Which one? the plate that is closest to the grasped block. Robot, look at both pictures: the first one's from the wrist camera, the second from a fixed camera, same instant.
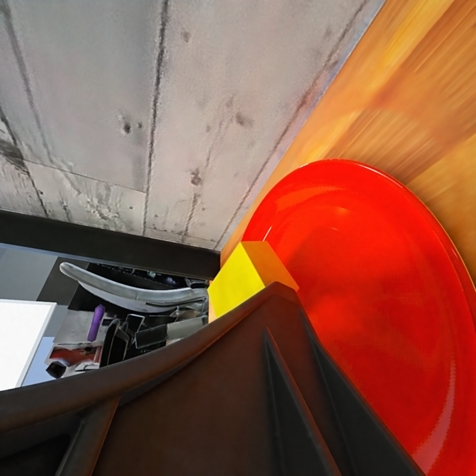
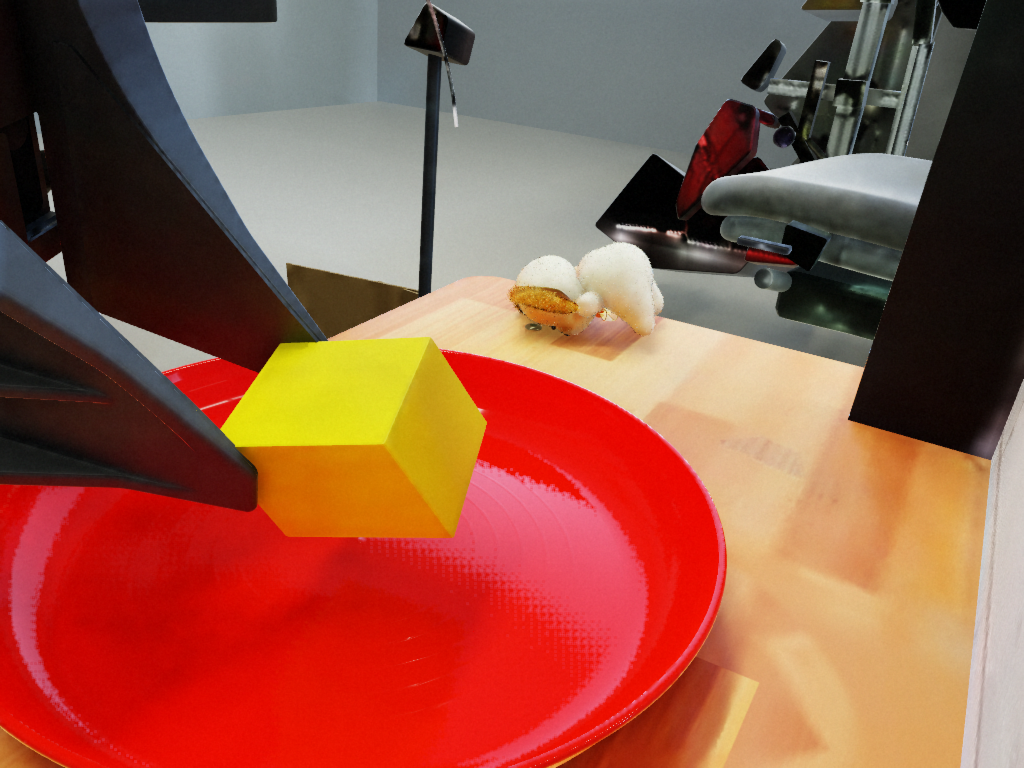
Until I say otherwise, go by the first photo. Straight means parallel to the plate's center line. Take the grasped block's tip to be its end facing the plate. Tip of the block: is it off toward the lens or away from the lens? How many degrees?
Away from the lens, 15°

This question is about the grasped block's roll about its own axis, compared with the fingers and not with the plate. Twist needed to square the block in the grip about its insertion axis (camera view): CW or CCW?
CW

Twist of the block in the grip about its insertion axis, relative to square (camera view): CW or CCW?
CCW

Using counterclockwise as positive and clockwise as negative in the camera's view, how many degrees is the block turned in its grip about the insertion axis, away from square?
+6°

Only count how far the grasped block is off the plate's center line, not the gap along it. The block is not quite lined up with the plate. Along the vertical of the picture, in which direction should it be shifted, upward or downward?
Downward

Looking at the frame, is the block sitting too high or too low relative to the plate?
Too high
